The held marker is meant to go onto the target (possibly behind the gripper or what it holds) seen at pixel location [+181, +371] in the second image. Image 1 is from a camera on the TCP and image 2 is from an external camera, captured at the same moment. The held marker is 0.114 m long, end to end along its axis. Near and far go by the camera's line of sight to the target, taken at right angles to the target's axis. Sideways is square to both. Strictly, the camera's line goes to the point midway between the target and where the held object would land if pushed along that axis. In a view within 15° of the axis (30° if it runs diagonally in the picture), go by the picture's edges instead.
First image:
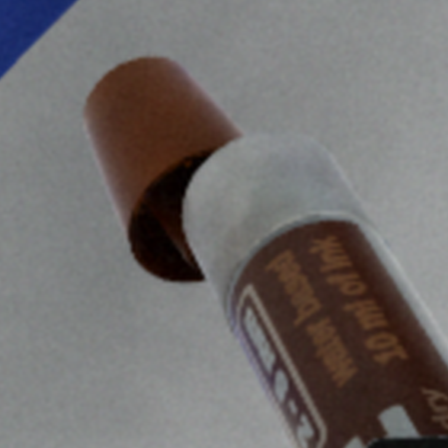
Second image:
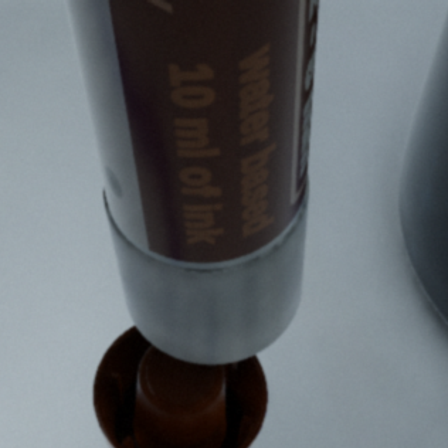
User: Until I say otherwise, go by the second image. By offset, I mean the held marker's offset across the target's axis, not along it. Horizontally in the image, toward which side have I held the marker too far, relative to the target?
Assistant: The right.
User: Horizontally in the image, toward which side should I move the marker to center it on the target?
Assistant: The left.
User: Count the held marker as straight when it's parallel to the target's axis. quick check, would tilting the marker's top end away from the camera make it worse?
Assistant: yes
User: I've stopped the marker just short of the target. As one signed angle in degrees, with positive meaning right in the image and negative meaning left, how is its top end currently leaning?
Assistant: -5°
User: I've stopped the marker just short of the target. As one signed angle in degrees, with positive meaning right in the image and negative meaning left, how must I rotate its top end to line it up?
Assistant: 5°
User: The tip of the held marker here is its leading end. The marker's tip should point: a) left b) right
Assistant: a
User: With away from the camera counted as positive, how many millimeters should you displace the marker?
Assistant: -8 mm
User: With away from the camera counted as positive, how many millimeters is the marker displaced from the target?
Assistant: 8 mm
